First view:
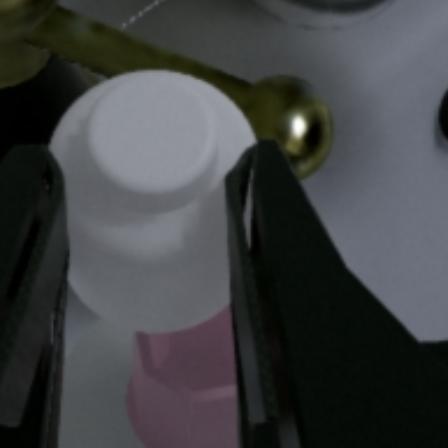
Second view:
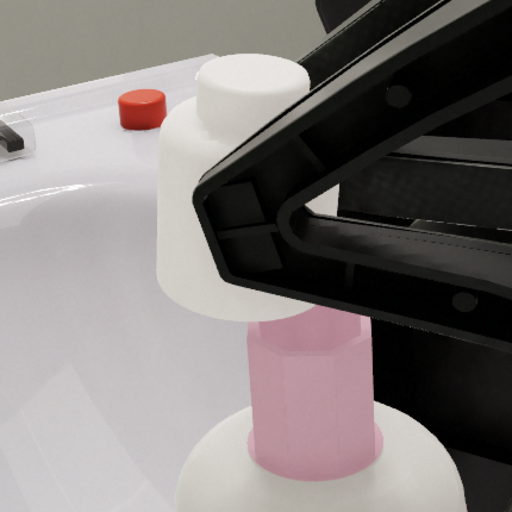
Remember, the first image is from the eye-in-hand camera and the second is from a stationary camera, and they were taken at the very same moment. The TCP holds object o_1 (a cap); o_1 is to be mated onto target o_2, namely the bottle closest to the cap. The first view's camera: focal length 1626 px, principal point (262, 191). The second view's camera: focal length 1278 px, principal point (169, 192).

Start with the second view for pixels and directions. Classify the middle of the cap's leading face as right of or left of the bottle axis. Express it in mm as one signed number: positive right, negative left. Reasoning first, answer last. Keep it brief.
Lower end at (243, 274), bottle at (309, 325)
Gap along the axis ≈ 10.7 mm
Pushed straight on, it lands at (248, 343)
Its miss has a component of 62.3 px left
Scale that way ≈ 7.16 px/mm
Offset = 62.3 / 7.16 = 8.7 mm
Final answer: -8.7
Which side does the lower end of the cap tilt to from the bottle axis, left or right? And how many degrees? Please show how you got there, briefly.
Lower end at (243, 274)
20 mm back along its center line: (250, 140)
If it were straight, that would be at (233, 136)
The difference has a component of 16.4 px right
At about 7.77 px/mm, that's 16.4 / 7.77 = 2.1 mm
Its upper end leans asin(2.1 / 20) = 6° that way, so its lower end points left
Final answer: Left, 6 deg
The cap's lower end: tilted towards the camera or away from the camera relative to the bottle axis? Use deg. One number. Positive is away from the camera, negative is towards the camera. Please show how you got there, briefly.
If it were straight, the cap would be seen about 63° from end-on
It's seen about 59° from end-on
Its upper end leans 63 - 59 = 4° towards the camera, so its lower end points away from the camera
Final answer: 4
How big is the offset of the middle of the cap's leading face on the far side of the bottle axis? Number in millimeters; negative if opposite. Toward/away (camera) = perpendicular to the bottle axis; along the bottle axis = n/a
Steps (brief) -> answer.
The second view: lower end at (243, 274), bottle at (309, 325)
The first view: lower end at (157, 240), bottle at (206, 335)
Let g be the gap along the axis, d the offset away from the second view's camera, and s the offset to the right in the second view
s ≈ -8.7 mm
In the second view it looks 7.2 mm out along the axis: 0.87 g + 0.49 d + 0.01 s = 7.2
In the first view it looks -6.9 mm across the axis (right is positive): 0.94 d + 0.34 s = -6.9
Solving: g = 10.7 mm, d = -4.2 mm
Final answer: -4.2
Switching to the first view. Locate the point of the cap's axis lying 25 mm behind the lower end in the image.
(152, 149)
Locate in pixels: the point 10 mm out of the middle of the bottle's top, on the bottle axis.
(210, 298)
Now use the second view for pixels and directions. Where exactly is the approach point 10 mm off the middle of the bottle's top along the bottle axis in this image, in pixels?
(306, 261)
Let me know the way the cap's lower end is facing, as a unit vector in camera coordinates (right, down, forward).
[-0.02, 0.89, 0.46]
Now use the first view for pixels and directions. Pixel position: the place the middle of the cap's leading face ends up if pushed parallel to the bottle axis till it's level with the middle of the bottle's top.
(156, 282)
